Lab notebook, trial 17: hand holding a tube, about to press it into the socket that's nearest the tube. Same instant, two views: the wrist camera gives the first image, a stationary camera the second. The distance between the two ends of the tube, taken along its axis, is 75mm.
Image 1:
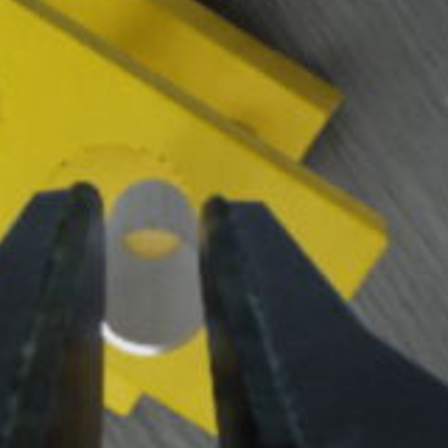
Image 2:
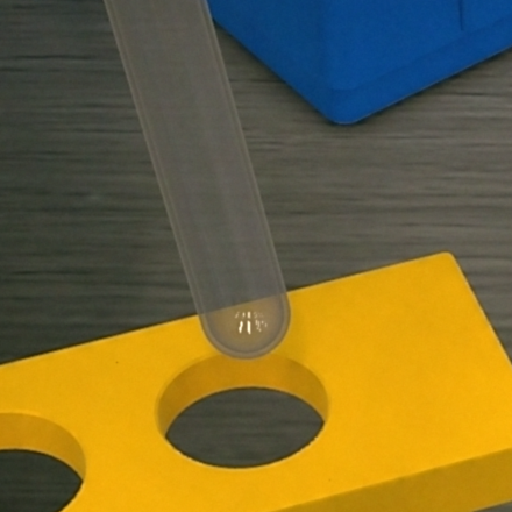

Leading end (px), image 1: (152, 218)
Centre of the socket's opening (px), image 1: (115, 220)
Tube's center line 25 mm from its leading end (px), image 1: (151, 235)
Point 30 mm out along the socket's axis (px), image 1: (107, 297)
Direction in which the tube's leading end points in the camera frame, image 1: [-0.03, 0.11, 0.99]
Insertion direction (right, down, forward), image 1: [-0.02, -0.12, 0.99]
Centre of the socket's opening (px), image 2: (242, 406)
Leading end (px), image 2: (255, 351)
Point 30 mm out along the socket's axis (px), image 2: (227, 227)
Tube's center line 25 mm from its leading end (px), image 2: (208, 187)
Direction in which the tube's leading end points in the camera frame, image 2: [0.21, 0.82, 0.53]
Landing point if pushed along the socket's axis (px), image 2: (258, 377)
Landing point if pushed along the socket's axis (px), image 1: (152, 208)

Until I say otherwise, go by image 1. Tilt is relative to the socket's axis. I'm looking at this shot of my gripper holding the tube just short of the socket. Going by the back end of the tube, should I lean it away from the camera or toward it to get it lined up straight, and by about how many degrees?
Away from the camera, 13.1°

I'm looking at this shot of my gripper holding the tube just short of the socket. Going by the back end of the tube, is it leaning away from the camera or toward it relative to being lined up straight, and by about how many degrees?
Toward the camera, 13.1°

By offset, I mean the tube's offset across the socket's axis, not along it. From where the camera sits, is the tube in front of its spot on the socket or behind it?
in front

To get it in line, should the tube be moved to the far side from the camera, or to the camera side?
To the far side from the camera, 2.2 mm.
